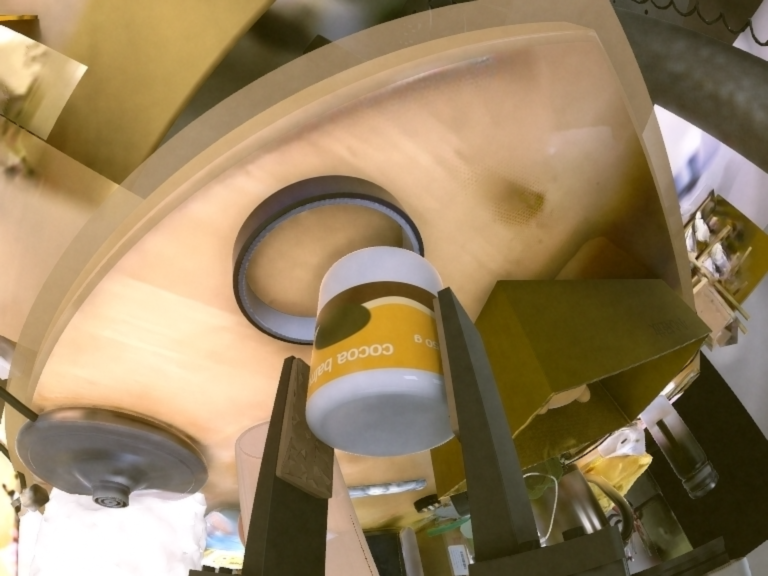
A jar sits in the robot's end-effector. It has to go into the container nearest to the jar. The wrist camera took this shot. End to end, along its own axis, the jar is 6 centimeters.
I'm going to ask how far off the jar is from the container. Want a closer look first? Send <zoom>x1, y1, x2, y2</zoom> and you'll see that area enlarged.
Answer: <zoom>120, 190, 490, 560</zoom>
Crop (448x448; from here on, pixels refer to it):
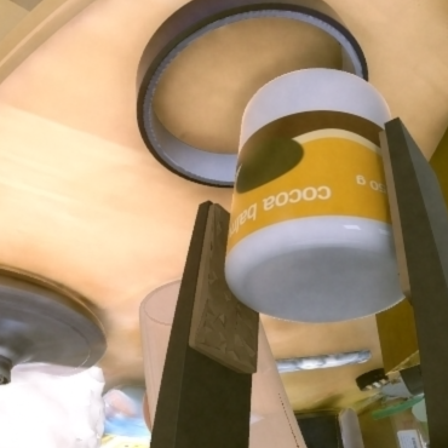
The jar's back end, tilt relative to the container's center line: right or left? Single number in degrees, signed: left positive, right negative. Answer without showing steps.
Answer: 15
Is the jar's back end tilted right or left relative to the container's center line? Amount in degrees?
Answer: left, 15 degrees
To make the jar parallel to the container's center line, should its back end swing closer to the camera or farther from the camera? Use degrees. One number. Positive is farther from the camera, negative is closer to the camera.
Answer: 4
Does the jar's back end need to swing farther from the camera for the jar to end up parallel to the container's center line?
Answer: yes
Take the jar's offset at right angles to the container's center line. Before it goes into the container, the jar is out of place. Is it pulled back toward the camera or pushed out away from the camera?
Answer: Pushed out
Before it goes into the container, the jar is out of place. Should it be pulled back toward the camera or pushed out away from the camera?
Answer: Pulled back
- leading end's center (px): [316, 126]
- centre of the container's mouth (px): [257, 110]
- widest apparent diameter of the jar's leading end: 148 px
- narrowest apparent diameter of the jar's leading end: 108 px
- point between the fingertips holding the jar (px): [313, 194]
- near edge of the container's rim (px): [220, 26]
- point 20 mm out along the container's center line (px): [271, 153]
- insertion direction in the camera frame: [-0.31, -0.66, 0.69]
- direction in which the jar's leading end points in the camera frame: [-0.04, -0.68, 0.73]
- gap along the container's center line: 8 mm
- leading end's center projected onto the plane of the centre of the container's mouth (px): [310, 111]
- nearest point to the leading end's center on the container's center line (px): [262, 125]
